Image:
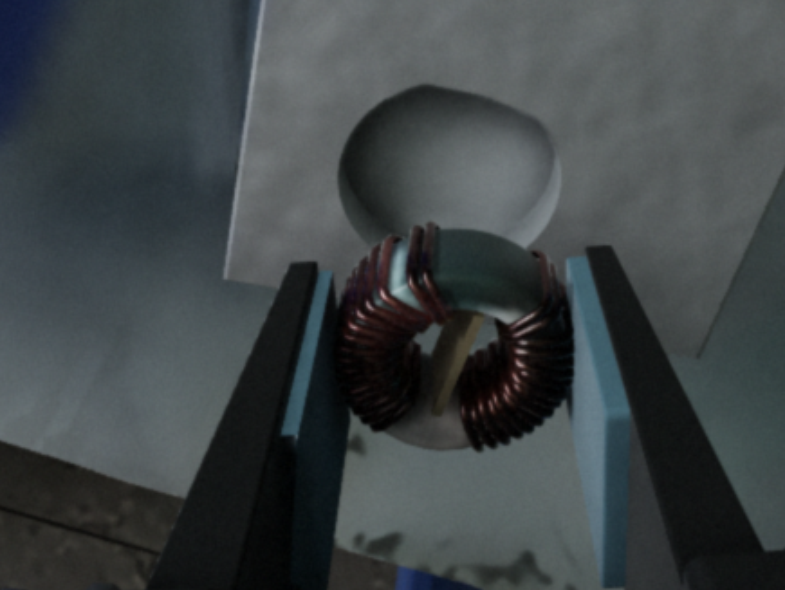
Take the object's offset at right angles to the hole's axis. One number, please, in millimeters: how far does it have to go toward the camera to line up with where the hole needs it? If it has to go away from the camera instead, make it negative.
+5 mm

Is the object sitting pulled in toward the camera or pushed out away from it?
Pushed out away from the camera, 5 mm.

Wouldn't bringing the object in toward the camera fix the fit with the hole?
Yes
